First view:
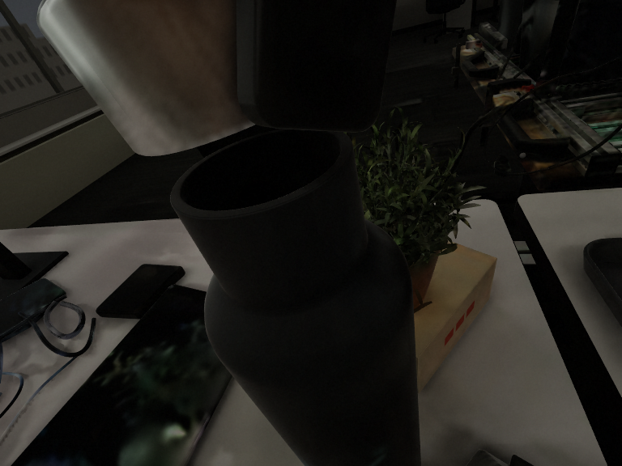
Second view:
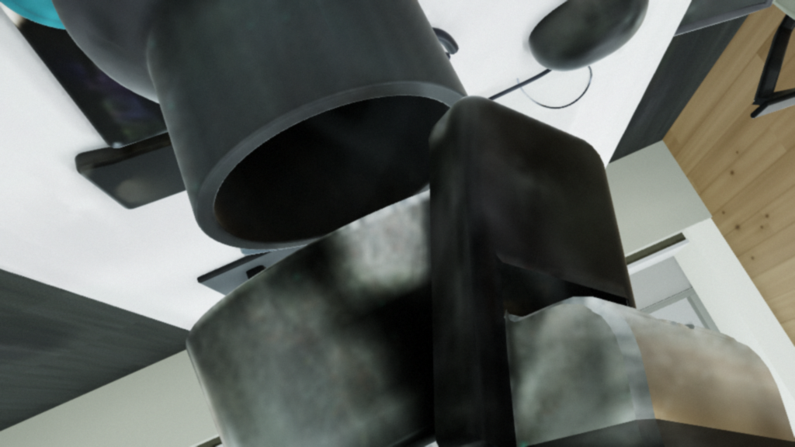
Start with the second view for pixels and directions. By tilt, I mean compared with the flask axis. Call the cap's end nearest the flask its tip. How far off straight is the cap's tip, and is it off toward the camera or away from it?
6.0°, toward the camera
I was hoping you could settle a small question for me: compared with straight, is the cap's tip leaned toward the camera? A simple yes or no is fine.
Yes
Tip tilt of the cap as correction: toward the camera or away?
As correction, the tip should be tilted 6.0° away from the camera.
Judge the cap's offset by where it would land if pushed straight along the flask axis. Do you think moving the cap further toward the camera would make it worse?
Yes
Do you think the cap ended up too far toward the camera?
Yes
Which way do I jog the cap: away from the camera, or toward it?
away
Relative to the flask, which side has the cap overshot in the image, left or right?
Left
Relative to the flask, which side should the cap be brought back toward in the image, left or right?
Right
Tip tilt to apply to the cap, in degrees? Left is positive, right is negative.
-2.9°
